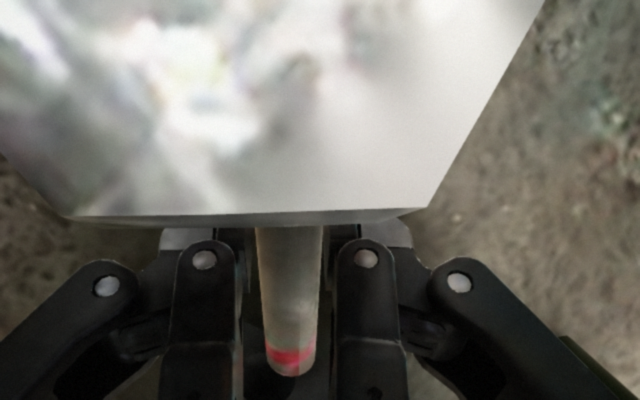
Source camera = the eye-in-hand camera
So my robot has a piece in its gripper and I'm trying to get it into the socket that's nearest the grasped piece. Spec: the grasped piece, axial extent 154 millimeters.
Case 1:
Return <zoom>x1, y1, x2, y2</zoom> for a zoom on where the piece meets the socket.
<zoom>150, 150, 400, 400</zoom>
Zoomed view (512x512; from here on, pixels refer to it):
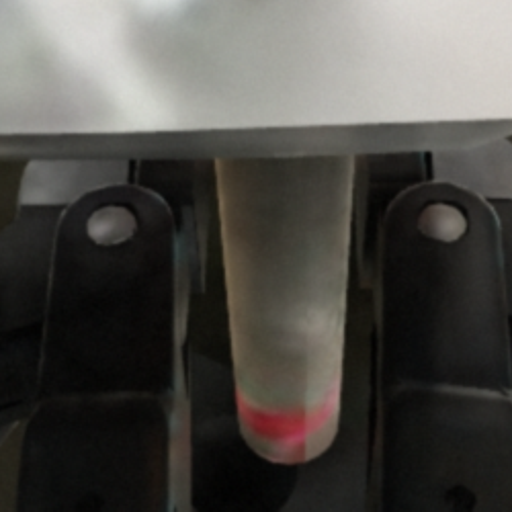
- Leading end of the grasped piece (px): (288, 419)
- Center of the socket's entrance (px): (236, 467)
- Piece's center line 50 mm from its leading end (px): (282, 252)
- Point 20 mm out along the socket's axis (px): (243, 407)

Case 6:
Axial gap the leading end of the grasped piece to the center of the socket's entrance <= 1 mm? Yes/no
Yes
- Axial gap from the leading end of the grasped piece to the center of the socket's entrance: 1.0 mm
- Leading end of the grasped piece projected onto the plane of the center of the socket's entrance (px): (288, 422)

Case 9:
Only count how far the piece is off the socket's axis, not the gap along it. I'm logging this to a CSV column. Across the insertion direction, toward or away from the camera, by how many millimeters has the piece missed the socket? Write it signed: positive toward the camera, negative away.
-10.7

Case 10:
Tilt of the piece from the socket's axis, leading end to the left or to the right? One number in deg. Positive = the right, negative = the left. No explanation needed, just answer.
6

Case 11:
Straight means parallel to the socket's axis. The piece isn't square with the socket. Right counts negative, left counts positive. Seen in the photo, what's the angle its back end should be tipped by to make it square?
-6°

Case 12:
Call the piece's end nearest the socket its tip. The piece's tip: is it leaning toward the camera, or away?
away

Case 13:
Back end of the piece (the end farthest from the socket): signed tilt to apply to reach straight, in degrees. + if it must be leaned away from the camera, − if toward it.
2°
